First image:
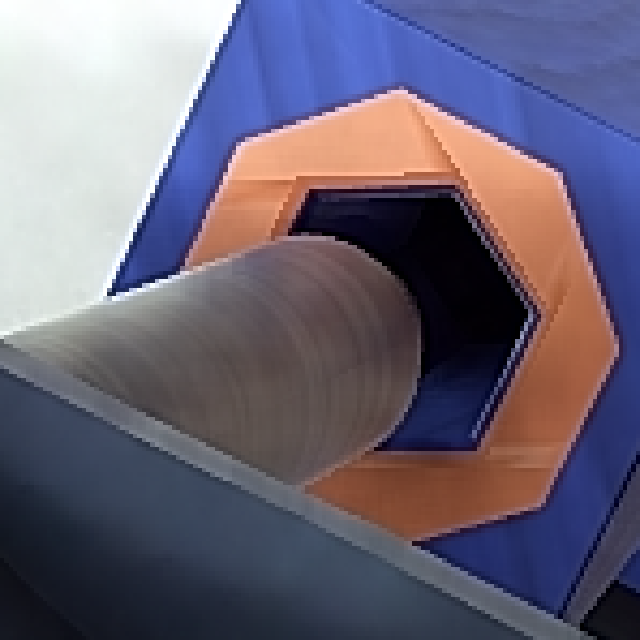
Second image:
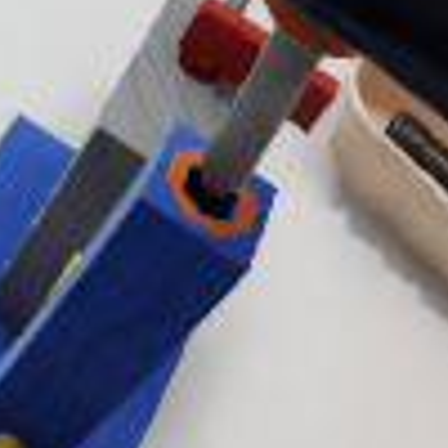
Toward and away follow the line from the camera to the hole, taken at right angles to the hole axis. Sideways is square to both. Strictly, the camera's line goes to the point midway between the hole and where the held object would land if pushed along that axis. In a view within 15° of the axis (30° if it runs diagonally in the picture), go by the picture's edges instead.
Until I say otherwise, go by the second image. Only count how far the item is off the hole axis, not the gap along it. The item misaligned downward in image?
No
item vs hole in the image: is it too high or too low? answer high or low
high
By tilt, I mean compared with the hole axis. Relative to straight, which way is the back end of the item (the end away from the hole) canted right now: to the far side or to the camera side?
Camera side
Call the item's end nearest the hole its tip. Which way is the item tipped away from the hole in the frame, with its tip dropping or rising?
dropping
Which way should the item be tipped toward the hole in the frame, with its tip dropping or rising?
rising
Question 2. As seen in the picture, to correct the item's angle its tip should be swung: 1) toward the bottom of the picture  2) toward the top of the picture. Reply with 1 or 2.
2
